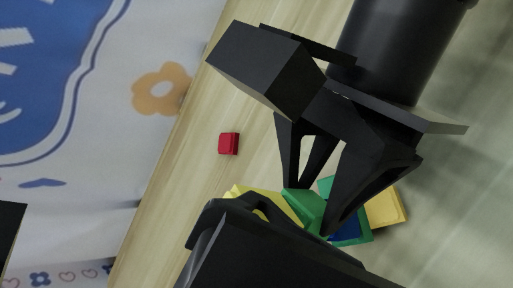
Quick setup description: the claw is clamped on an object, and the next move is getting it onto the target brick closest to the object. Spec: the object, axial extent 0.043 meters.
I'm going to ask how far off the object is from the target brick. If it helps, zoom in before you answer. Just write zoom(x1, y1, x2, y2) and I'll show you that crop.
zoom(220, 170, 330, 280)
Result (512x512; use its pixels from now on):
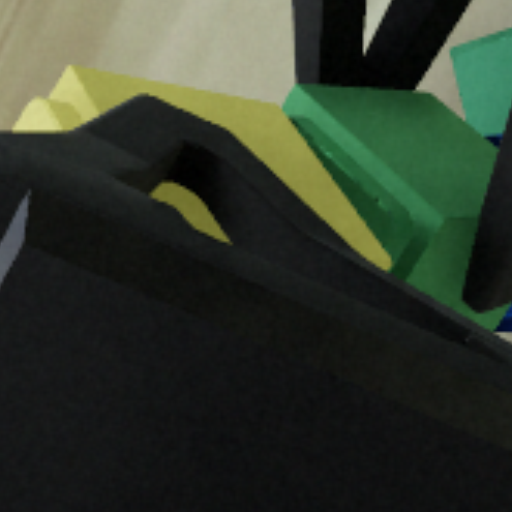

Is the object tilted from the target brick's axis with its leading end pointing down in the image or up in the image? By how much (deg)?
6.8 degrees down

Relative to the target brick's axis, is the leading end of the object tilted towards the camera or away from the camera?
Towards

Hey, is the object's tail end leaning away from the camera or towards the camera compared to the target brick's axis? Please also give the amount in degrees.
6.6 degrees away

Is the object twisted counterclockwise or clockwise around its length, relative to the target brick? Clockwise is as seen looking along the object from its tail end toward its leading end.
Clockwise

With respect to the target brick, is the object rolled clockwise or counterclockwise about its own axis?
Clockwise
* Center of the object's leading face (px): (275, 262)
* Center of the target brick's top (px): (292, 236)
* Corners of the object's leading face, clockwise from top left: (280, 102), (397, 263), (270, 432), (173, 261)
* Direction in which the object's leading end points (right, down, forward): [0.76, 0.24, 0.60]
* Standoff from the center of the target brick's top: 3.5 mm
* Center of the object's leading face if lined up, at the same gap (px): (277, 237)
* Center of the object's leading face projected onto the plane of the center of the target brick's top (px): (291, 260)
